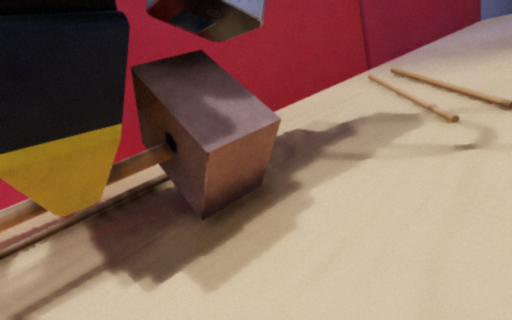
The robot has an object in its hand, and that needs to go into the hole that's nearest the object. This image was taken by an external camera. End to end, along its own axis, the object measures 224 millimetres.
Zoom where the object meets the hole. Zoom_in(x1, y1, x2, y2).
zoom_in(100, 100, 200, 200)
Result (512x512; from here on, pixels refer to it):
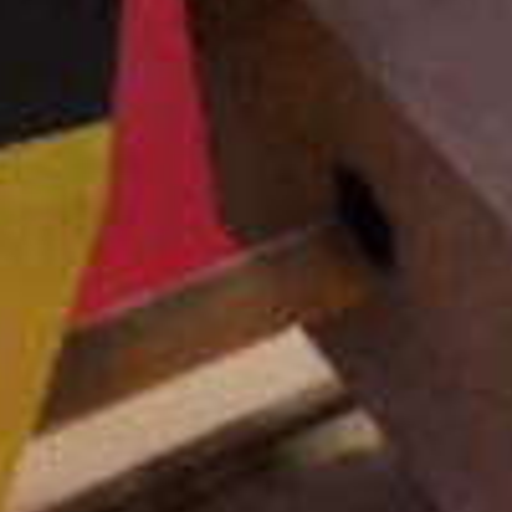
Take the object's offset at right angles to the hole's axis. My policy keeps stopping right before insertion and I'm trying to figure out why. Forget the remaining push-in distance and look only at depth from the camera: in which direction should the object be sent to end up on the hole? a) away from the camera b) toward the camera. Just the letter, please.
b
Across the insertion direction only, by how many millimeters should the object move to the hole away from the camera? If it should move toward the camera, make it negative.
-2.6 mm
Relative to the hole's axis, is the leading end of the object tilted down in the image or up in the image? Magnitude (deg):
0 deg
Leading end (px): [350, 256]
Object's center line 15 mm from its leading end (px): [189, 324]
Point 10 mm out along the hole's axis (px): [258, 261]
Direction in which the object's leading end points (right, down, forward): [0.74, -0.40, 0.54]
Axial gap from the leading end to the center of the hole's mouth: 1.7 mm
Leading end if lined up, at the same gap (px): [346, 226]
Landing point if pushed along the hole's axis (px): [367, 248]
